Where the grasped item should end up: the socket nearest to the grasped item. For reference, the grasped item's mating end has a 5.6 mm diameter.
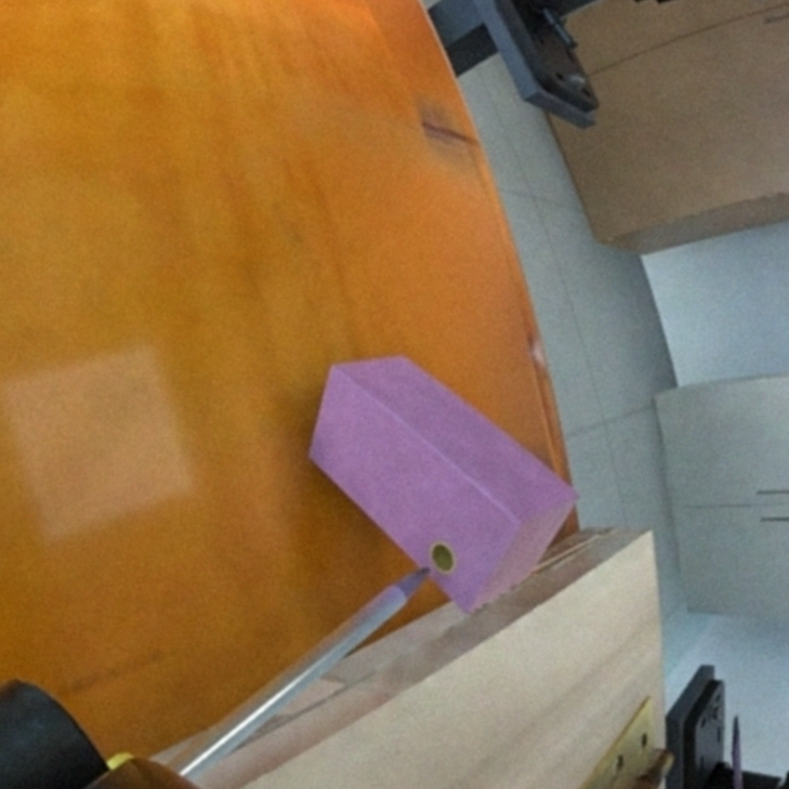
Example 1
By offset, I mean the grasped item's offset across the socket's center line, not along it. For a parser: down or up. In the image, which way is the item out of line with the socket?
down
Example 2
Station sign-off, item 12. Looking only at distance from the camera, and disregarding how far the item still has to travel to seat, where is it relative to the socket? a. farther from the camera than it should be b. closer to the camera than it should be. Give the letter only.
a
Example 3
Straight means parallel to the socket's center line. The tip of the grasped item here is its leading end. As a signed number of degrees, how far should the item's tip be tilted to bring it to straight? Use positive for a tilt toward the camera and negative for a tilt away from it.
+2°
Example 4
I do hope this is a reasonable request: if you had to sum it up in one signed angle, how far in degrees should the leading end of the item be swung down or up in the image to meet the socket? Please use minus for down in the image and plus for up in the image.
-10°
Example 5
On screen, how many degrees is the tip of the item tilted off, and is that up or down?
10°, up
